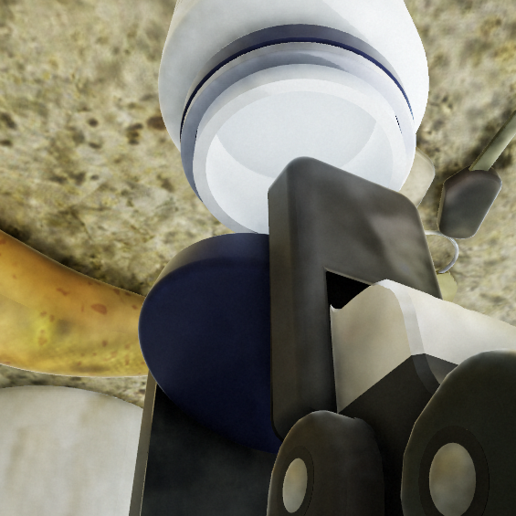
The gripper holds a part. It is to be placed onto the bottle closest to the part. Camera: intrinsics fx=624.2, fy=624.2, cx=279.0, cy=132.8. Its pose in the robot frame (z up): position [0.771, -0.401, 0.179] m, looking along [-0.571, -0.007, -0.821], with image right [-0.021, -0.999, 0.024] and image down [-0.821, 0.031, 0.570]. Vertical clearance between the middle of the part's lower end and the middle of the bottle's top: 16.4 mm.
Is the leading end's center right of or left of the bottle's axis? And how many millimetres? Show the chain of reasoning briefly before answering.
Leading end at (273, 335), bottle at (299, 171)
Gap along the axis ≈ 16.4 mm
Pushed straight on, it lands at (271, 255)
Its miss has a component of 31.8 px left
Scale that way ≈ 6.12 px/mm
Offset = 31.8 / 6.12 = 5.2 mm
Answer: Left, 5.2 mm
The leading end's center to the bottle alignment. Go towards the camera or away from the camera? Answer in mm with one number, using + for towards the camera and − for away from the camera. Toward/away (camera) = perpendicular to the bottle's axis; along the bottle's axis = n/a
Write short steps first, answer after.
Leading end at (273, 335), bottle at (299, 171)
Gap along the axis ≈ 16.4 mm
Pushed straight on, it lands at (271, 255)
Its miss has a component of 82.9 px away from the camera
Scale that way ≈ 4.56 px/mm
Offset = 82.9 / 4.56 = 18.2 mm
Answer: 18.2
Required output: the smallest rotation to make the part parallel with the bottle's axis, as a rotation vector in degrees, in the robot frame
[16, -6, 0]
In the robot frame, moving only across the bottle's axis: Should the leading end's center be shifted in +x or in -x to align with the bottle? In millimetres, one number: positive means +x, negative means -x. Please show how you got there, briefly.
Move right ≈ 5.2 mm, along [0.02, -1.00, 0.00]
Move away from the camera ≈ -18.2 mm, along [-1.00, -0.02, 0.00]
x: 5.2 × 0.02 + -18.2 × -1.0 = 18.3 mm
Answer: 18.3
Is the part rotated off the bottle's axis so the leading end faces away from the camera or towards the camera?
Away
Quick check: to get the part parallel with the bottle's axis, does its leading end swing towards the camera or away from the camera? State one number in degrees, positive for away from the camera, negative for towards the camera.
-6
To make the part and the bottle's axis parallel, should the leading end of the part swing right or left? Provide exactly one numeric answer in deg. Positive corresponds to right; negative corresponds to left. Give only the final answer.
-16
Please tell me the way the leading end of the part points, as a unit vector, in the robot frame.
[-0.10, -0.27, -0.96]
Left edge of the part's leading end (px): (155, 315)
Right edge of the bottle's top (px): (407, 166)
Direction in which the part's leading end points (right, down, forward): [0.25, -0.47, 0.85]
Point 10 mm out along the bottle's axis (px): (303, 215)
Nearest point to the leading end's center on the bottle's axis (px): (305, 247)
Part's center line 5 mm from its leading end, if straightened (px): (273, 364)
